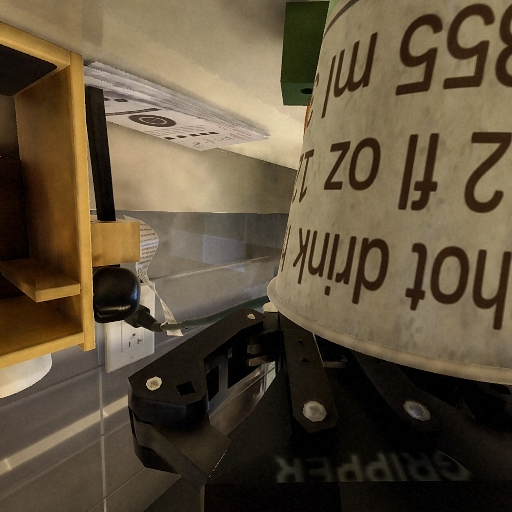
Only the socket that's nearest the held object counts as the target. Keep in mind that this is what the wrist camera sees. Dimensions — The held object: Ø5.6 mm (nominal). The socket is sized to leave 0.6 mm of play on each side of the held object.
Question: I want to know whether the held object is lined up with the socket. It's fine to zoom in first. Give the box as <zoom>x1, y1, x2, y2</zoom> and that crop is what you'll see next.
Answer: <zoom>260, 60, 360, 160</zoom>
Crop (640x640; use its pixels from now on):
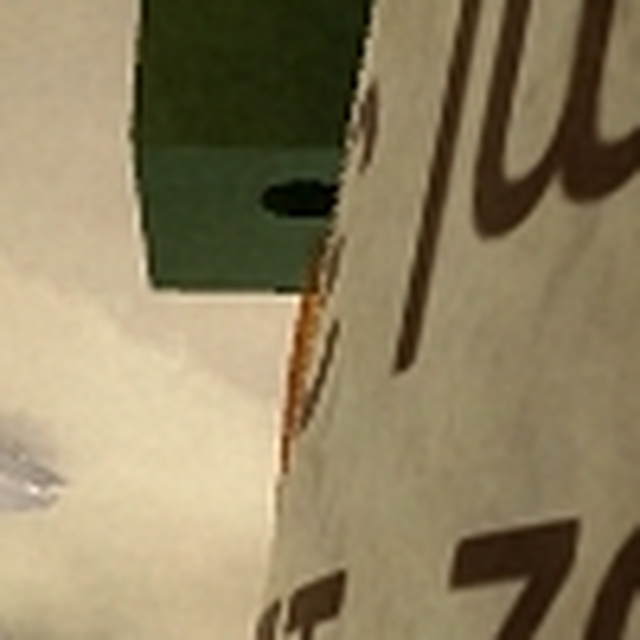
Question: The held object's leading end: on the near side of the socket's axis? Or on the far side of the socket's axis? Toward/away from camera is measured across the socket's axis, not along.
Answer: far side
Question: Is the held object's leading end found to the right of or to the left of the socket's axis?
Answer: right
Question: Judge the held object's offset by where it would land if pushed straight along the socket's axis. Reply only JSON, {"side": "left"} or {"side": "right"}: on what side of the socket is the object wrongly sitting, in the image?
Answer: {"side": "right"}
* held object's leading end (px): (337, 233)
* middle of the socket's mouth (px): (304, 200)
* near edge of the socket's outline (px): (305, 180)
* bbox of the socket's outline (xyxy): [258, 181, 351, 218]
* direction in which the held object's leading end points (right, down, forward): [0.04, -0.96, -0.29]
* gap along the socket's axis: 1.6 mm
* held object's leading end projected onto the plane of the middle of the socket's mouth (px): (339, 210)
